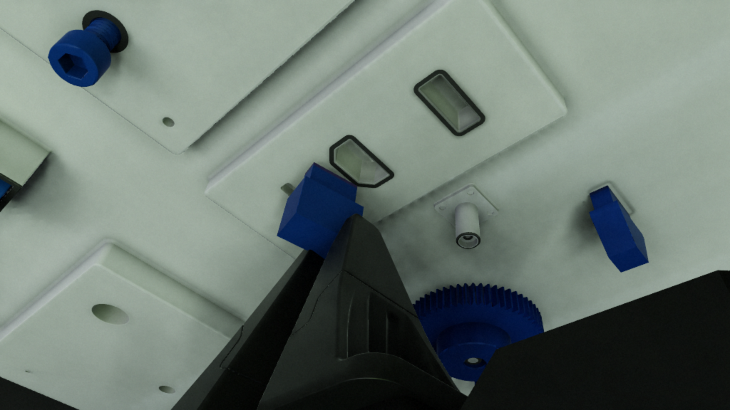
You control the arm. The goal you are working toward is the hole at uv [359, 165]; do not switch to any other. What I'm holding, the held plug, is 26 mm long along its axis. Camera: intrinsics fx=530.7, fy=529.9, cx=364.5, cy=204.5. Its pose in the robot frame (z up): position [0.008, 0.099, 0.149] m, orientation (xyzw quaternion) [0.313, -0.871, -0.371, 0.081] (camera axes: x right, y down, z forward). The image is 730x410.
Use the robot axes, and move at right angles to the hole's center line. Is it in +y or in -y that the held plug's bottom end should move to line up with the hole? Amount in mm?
-y, 8.0 mm

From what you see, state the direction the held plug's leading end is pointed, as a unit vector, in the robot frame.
[-0.01, 0.01, -1.00]

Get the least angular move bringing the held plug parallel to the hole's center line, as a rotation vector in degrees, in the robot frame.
[-1, 0, 0]

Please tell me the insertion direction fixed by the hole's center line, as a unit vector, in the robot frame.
[0.00, 0.00, -1.00]

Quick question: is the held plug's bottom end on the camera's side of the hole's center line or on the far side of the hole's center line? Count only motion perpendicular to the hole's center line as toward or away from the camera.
Far side

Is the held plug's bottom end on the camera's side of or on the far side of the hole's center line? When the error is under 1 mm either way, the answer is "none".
Far side

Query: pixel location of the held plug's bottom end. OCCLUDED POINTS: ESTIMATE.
(329, 181)

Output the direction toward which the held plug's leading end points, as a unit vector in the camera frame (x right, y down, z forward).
[0.09, -0.69, 0.72]

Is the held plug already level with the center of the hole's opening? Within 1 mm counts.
No

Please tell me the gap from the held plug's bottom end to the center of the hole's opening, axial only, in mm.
5.5 mm

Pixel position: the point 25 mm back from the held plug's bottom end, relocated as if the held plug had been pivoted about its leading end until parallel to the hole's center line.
(318, 237)

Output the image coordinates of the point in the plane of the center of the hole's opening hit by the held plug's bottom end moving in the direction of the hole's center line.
(332, 170)
